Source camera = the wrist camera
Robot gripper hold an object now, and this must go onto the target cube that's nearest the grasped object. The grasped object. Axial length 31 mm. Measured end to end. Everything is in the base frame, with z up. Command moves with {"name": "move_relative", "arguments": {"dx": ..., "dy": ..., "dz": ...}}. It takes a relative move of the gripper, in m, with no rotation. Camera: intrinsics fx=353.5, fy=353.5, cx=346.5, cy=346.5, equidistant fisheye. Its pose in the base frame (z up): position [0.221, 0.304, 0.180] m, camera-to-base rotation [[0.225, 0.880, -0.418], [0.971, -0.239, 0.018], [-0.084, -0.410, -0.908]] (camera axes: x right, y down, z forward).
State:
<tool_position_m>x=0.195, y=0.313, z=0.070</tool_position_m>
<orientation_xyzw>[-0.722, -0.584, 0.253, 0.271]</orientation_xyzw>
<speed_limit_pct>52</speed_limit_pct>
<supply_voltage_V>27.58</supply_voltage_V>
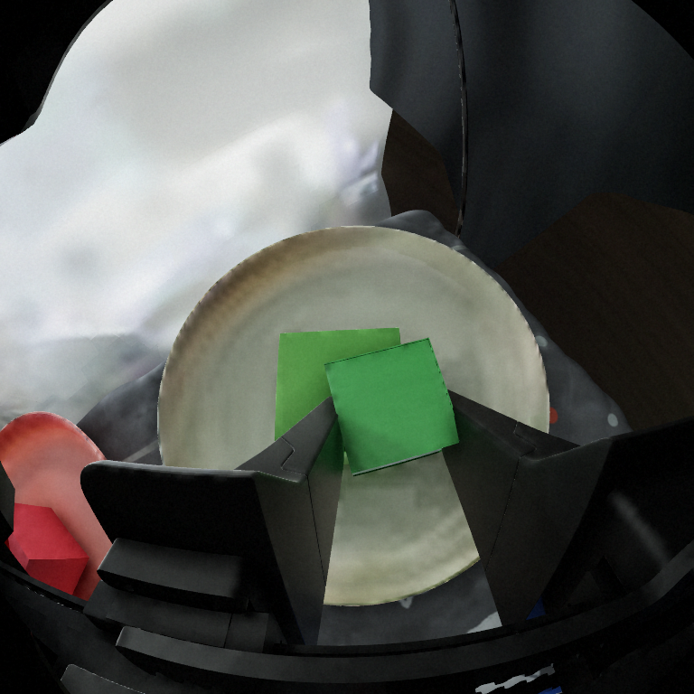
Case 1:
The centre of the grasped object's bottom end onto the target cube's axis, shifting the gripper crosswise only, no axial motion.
{"name": "move_relative", "arguments": {"dx": -0.018, "dy": -0.013, "dz": 0.000}}
